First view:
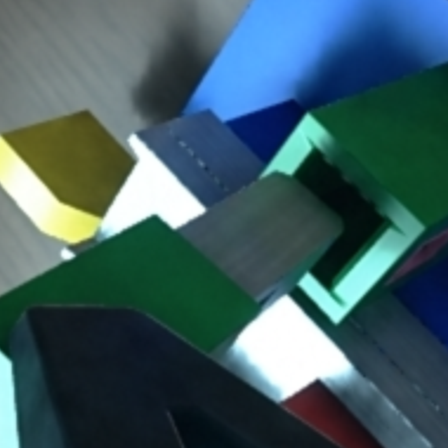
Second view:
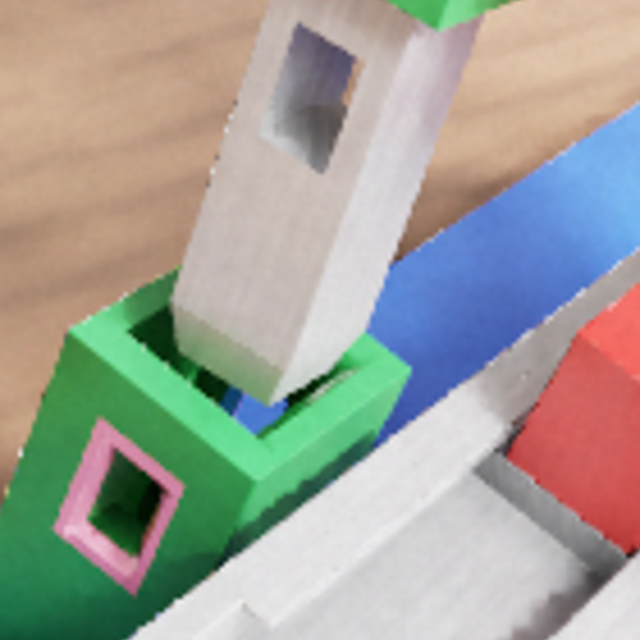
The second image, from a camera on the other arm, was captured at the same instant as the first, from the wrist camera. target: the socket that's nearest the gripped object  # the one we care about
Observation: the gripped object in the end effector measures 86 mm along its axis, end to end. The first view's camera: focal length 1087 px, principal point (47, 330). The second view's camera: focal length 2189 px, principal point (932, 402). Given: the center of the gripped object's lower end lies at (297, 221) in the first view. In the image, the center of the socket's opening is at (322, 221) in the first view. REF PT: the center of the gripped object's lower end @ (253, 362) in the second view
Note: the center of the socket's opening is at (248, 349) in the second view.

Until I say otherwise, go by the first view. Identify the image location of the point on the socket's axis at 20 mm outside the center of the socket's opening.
(251, 255)

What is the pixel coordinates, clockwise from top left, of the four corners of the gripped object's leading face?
(291, 171), (347, 218), (303, 270), (250, 223)

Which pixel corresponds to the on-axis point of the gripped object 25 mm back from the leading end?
(234, 266)

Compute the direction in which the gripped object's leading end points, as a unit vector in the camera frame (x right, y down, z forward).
[0.54, -0.33, 0.77]

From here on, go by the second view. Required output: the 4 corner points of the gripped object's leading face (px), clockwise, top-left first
(170, 351), (239, 314), (333, 372), (267, 412)

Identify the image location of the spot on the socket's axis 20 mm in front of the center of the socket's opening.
(311, 210)

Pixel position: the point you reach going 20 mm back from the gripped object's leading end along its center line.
(312, 196)

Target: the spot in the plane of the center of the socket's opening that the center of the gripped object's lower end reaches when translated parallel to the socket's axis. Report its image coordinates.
(247, 373)

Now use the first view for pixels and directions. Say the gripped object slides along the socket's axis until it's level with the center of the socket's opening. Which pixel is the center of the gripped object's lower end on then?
(303, 218)

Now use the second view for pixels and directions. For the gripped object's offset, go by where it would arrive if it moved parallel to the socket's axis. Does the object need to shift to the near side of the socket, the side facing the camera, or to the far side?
far

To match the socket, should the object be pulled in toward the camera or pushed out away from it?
Pushed out

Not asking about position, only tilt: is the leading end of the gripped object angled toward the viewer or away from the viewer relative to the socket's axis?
Toward

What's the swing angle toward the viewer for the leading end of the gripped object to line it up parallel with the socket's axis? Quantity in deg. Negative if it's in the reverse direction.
-10

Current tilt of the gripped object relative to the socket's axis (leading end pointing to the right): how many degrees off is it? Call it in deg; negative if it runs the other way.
4

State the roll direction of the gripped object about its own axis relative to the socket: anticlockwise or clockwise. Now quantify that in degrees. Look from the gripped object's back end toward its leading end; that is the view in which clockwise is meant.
1 degree anticlockwise

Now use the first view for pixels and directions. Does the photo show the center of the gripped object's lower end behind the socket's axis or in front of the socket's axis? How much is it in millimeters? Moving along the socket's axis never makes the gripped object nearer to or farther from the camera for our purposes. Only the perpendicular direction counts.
3.0 mm behind

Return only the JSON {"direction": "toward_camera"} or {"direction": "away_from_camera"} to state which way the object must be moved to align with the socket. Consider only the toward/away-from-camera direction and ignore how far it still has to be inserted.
{"direction": "toward_camera"}
